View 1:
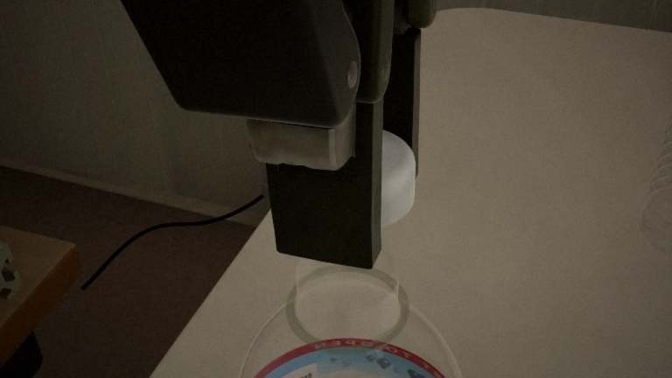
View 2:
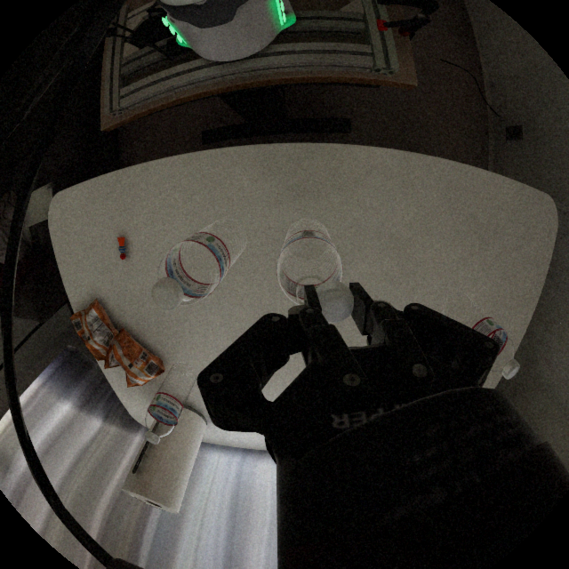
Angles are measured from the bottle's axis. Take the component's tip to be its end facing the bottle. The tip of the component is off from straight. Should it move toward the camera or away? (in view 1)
away
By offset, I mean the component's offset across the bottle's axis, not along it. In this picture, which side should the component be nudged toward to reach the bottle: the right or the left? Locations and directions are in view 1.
It should be nudged toward the left.
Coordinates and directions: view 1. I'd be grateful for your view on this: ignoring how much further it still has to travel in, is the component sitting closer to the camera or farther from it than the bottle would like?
farther
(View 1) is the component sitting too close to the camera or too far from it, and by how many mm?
too far from the camera, 14.8 mm
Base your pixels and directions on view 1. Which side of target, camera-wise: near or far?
Far.
